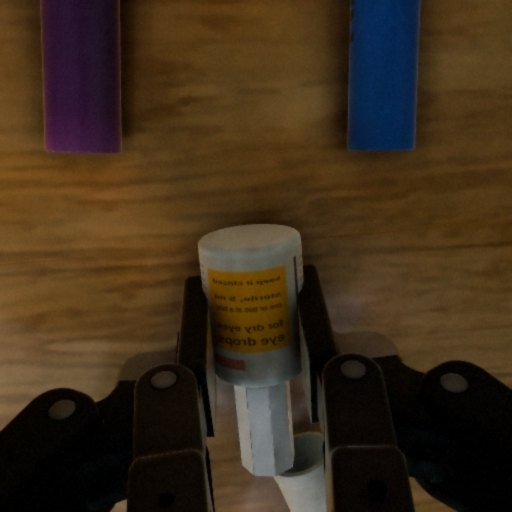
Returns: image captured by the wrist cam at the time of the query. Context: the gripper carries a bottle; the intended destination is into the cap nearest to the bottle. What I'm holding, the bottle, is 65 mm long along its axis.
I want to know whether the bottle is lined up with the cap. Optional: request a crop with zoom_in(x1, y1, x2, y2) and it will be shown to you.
zoom_in(120, 222, 410, 512)
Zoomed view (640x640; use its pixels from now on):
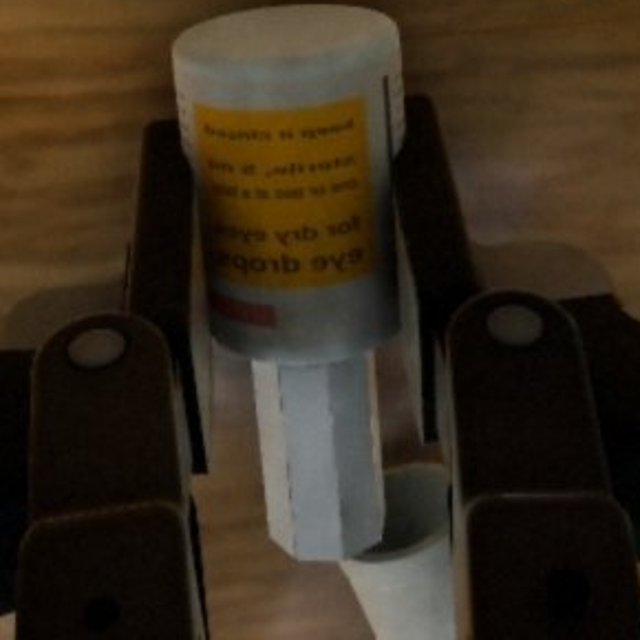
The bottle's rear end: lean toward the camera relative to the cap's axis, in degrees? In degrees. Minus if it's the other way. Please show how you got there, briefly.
If it were straight, the bottle would be seen about 56° from end-on
It's seen about 54° from end-on
Its rear end leans 56 - 54 = 2° toward the camera, so its leading end points away from the camera
=> 2
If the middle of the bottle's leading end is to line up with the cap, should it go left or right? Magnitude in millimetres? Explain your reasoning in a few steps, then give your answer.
Leading end at (328, 524), cap at (397, 509)
Gap along the axis ≈ 4.5 mm
Pushed straight in, it lands at (339, 553)
Its miss has a component of 69.9 px left
Scale that way ≈ 7.8 px/mm
Offset = 69.9 / 7.8 = 9.0 mm
=> Right, 9.0 mm
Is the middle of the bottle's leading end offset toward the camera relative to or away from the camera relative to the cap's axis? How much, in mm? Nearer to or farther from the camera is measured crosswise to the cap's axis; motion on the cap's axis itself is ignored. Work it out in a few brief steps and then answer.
Leading end at (328, 524), cap at (397, 509)
Gap along the axis ≈ 4.5 mm
Pushed straight in, it lands at (339, 553)
Its miss has a component of 16.9 px toward the camera
Scale that way ≈ 4.7 px/mm
Offset = 16.9 / 4.7 = 3.6 mm
=> Toward, 3.6 mm
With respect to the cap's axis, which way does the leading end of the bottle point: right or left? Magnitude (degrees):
Left, 15°
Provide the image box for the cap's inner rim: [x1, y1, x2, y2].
[338, 468, 457, 553]
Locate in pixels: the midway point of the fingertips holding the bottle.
(296, 165)
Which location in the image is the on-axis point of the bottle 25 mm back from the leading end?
(312, 347)
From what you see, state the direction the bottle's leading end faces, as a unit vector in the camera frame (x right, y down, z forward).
[0.08, 0.95, 0.29]
